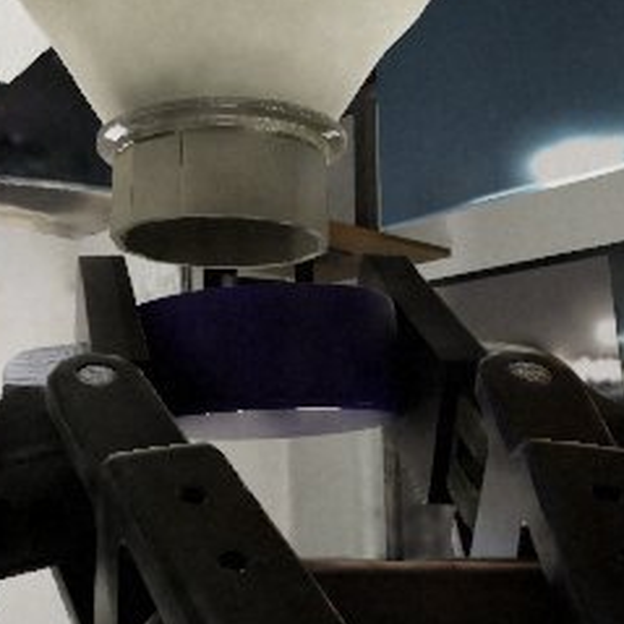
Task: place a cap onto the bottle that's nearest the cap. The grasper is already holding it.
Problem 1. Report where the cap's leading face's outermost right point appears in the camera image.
(393, 305)

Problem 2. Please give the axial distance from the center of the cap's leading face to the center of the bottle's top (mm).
12.0

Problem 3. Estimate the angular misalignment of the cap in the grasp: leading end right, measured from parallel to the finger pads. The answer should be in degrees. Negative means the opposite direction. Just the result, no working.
0

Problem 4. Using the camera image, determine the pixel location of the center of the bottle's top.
(218, 244)

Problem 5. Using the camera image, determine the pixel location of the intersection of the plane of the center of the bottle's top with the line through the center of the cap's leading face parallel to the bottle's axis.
(253, 235)

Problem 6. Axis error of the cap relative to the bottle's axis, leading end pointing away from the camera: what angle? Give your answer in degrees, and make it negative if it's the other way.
1

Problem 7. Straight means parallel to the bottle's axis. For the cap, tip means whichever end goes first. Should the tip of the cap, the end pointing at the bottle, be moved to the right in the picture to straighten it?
Yes

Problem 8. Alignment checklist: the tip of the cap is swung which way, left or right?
left

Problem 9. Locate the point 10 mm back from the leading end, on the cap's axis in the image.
(258, 378)

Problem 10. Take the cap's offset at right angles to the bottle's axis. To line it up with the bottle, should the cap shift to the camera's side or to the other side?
the other side

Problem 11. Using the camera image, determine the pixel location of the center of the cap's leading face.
(253, 312)
